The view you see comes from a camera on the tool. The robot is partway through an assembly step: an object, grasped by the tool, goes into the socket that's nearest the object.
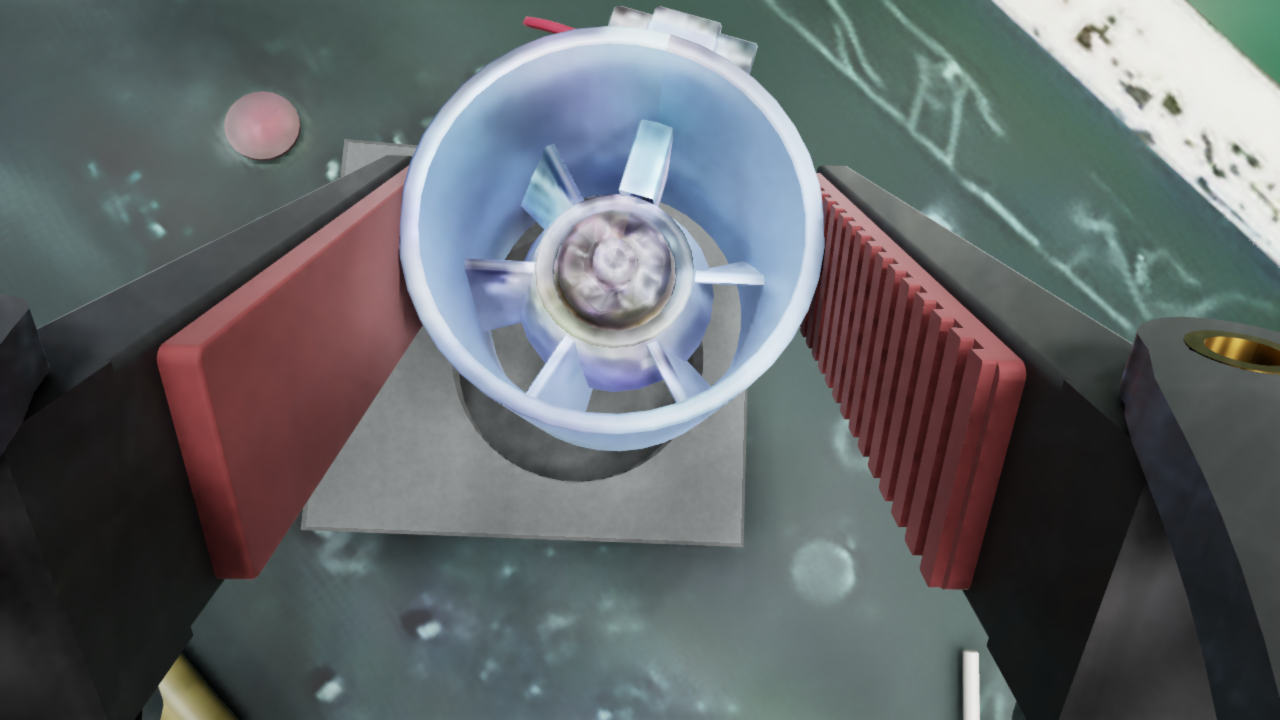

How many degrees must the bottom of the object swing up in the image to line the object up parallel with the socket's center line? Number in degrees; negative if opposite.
1
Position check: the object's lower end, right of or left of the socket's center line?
right
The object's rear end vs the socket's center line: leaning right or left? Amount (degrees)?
left, 5°
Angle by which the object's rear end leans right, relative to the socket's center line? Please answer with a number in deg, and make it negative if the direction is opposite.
-5
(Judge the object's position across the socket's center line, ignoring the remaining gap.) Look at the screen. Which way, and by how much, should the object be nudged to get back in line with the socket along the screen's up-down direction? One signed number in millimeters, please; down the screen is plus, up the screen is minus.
+3.9 mm
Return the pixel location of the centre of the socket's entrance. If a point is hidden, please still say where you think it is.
(579, 354)
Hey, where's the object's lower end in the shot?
(616, 313)
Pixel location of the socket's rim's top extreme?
(581, 233)
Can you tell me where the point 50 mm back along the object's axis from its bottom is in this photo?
(613, 232)
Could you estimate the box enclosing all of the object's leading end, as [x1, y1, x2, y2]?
[479, 184, 752, 451]
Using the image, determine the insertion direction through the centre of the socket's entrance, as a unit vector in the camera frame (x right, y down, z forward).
[-0.11, 0.15, 0.98]
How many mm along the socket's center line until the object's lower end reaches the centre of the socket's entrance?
Hard to tell when looking along the axis: probably 17 to 36 mm. A side view would settle it.
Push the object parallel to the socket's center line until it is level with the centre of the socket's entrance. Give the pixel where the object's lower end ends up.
(606, 338)
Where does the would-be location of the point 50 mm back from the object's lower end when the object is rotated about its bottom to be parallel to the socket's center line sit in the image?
(645, 239)
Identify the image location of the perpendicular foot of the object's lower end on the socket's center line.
(584, 331)
